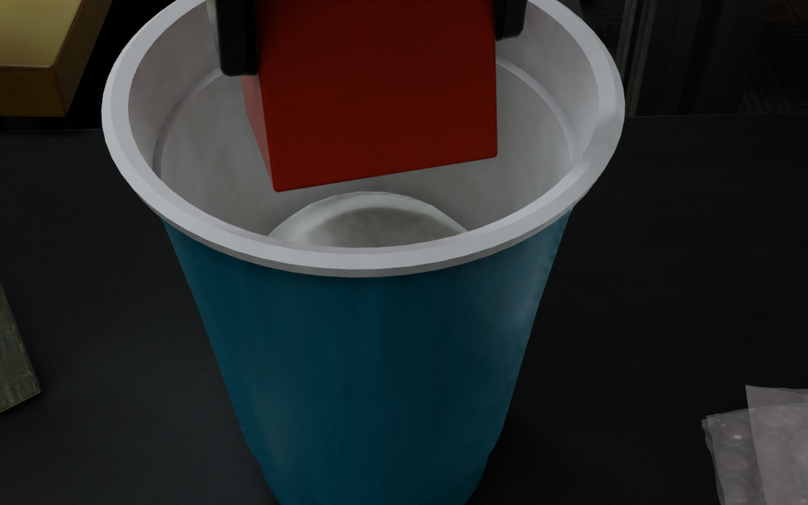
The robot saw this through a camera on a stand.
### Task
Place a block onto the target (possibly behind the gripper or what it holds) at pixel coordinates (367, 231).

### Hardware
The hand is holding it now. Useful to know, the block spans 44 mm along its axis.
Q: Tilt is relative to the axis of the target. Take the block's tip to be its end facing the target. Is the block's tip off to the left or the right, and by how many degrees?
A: The right, 3°
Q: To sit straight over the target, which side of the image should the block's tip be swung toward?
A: Left
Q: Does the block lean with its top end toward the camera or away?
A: away
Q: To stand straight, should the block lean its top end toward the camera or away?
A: toward
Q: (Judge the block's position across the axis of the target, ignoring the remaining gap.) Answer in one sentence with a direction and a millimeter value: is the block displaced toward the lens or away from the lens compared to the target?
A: It is displaced 1.6 mm away from the lens.
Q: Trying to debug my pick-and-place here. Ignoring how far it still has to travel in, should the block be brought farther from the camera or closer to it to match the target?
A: Closer
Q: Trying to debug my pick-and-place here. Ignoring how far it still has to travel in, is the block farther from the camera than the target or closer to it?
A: Farther
